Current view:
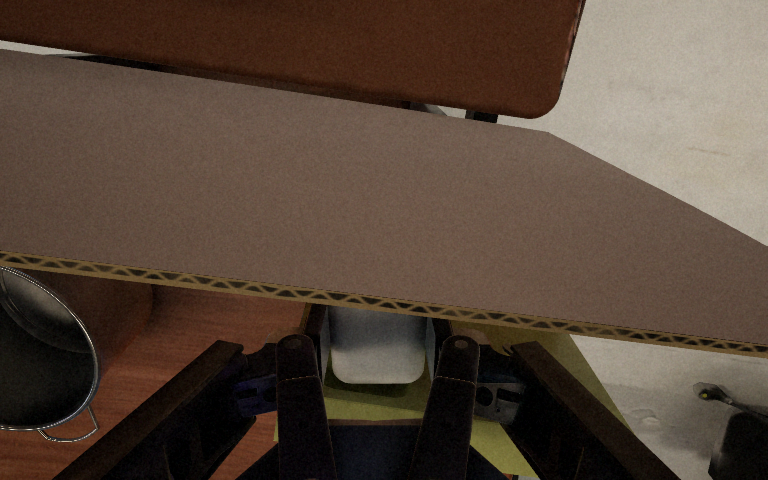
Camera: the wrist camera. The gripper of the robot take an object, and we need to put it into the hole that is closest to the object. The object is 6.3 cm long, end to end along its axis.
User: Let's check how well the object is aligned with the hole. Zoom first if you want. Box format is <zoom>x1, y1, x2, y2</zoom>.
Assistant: <zoom>280, 270, 480, 470</zoom>
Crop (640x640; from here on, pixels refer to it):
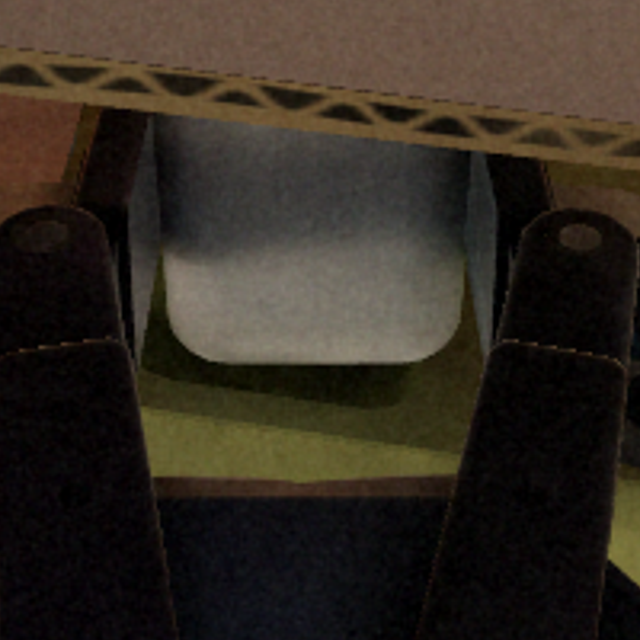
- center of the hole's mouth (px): (271, 327)
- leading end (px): (314, 294)
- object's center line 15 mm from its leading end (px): (314, 217)
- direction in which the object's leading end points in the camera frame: [0.00, 0.81, 0.58]
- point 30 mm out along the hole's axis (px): (312, 142)
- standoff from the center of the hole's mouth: 7.8 mm
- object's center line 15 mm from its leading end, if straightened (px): (336, 201)
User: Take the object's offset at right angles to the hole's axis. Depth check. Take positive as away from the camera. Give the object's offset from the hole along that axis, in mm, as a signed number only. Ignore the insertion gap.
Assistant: -1.2
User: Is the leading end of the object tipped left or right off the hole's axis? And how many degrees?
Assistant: 9° right
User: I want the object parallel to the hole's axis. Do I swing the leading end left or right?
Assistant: left
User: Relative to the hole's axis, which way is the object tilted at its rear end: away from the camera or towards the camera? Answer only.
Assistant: towards
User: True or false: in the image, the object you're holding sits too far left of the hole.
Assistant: False
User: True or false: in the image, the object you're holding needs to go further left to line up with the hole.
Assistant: True
